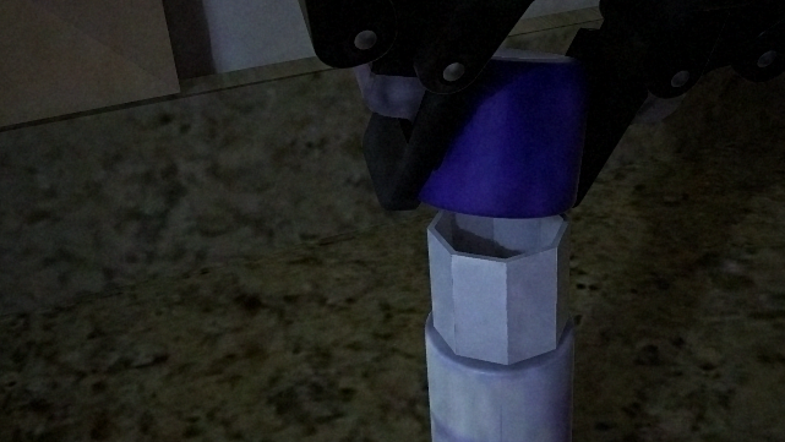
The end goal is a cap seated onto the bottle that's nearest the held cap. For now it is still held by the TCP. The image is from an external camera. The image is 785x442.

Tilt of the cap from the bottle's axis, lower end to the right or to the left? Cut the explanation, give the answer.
left
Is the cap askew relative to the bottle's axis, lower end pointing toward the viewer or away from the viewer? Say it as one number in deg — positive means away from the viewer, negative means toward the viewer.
-17
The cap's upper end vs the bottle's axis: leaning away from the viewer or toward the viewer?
away
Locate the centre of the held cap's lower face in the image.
[490, 199]
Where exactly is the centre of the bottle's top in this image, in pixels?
[498, 223]
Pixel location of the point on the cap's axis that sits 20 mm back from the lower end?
[498, 107]
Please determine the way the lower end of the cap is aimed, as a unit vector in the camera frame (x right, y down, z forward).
[-0.07, 0.97, 0.24]
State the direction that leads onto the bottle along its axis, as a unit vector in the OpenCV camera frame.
[0.06, 0.86, 0.51]
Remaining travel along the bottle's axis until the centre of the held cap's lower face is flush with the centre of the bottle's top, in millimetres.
6.4 mm
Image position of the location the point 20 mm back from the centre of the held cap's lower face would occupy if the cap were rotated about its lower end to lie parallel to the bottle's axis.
[488, 115]
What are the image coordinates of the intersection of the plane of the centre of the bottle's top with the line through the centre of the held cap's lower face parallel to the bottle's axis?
[491, 224]
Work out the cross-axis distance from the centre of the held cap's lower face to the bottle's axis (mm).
1.6
